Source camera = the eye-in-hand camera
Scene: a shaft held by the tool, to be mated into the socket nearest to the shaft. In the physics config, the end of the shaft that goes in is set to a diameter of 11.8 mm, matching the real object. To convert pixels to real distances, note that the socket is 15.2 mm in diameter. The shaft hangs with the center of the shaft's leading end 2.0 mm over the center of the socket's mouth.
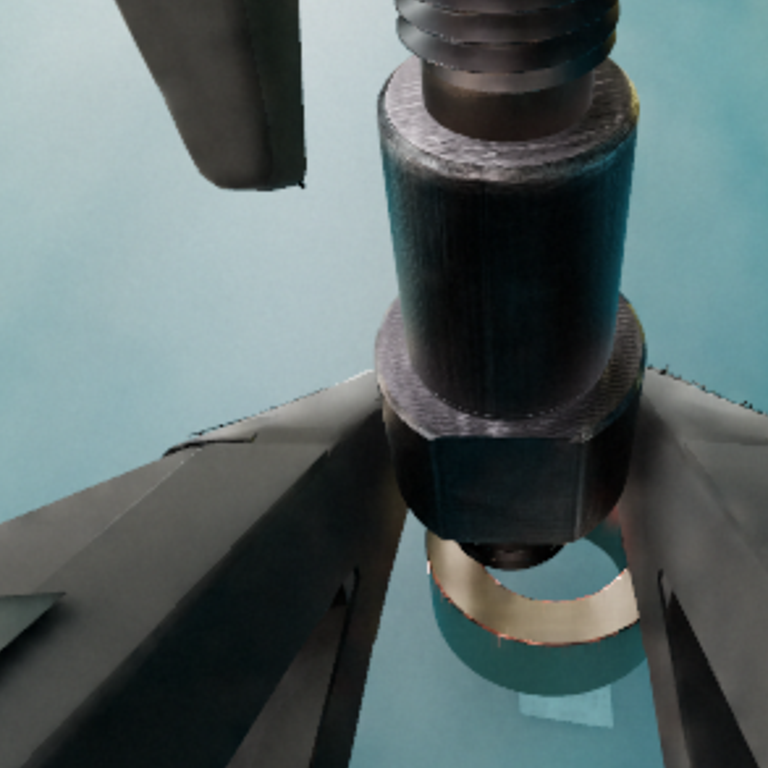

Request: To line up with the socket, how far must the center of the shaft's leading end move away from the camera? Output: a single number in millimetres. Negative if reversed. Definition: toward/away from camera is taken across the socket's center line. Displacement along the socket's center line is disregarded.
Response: 0
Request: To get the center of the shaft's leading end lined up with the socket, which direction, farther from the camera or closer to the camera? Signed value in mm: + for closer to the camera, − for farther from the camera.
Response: 0
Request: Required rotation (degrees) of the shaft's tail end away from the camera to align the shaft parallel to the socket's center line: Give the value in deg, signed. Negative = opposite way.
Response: +7
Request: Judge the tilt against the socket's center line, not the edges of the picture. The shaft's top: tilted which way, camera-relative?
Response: Toward the camera.
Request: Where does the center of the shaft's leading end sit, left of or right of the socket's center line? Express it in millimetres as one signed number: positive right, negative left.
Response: -4
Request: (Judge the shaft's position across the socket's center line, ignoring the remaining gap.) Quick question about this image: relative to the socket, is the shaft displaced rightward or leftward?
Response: It's displaced leftward.
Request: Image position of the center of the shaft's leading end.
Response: [510, 522]
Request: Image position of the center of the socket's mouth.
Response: [554, 534]
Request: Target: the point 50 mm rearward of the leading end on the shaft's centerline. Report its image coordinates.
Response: [504, 72]
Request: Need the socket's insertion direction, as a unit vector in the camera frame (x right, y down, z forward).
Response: [-0.04, 0.62, 0.78]
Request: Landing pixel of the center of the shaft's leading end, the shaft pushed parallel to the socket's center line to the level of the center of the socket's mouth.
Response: [510, 534]
